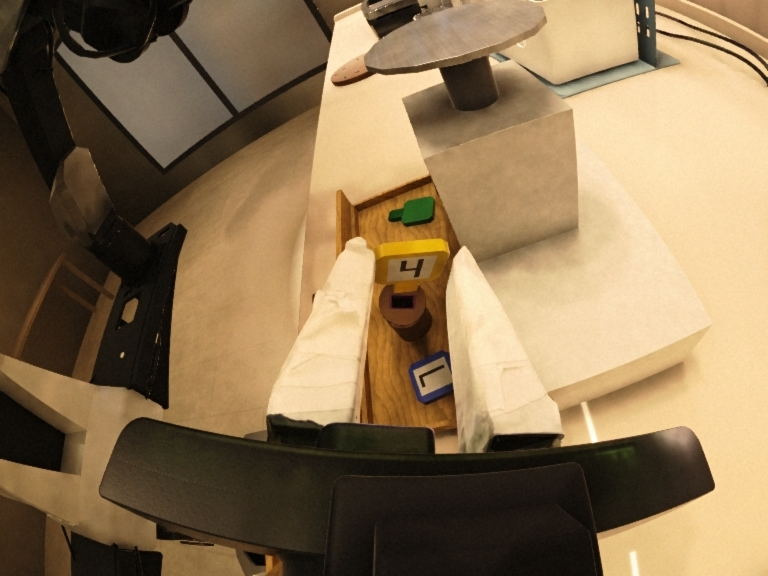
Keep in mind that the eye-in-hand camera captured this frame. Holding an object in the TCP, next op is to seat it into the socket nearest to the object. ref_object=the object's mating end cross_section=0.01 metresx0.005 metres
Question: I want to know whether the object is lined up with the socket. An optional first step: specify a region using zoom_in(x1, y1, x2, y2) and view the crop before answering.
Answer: zoom_in(330, 240, 430, 340)
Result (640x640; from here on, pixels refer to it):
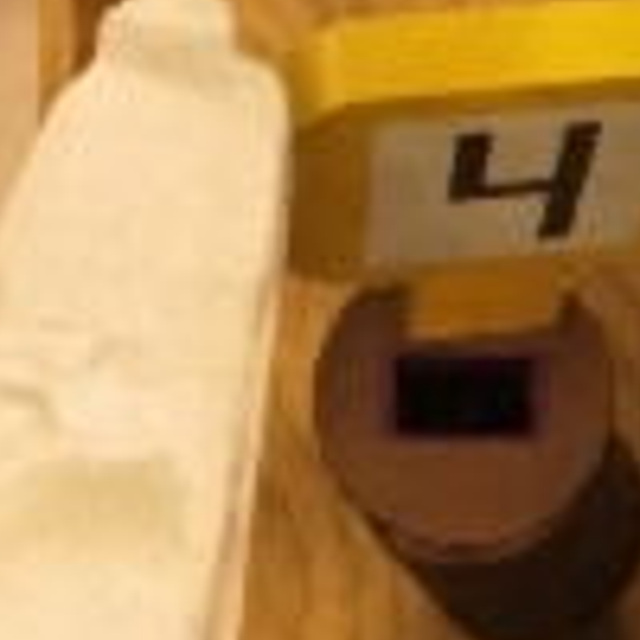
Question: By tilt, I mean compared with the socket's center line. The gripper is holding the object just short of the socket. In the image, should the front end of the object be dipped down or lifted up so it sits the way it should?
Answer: up
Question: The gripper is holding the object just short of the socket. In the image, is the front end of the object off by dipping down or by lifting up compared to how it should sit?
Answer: down
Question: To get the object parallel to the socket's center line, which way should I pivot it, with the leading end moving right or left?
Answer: Right
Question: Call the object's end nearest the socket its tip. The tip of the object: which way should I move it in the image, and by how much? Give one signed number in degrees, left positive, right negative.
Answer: -4°
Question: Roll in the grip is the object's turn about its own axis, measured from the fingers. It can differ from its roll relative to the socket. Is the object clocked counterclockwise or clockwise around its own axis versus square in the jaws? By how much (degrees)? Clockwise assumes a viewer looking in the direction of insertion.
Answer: 10 degrees counterclockwise
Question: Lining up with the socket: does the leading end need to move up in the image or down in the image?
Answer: Down
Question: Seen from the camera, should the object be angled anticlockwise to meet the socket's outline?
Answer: No
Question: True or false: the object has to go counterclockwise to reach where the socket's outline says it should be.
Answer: False.
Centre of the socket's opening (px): [463, 395]
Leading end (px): [474, 313]
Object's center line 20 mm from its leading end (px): [500, 192]
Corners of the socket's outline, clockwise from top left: [394, 354], [534, 358], [532, 436], [391, 432]
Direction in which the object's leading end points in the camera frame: [-0.03, 0.37, 0.93]
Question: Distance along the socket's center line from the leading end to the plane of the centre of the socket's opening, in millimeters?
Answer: Can't tell exactly from nearly end-on: roughly 19 to 38 mm. A side view would settle it.
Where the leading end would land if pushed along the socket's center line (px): [469, 370]
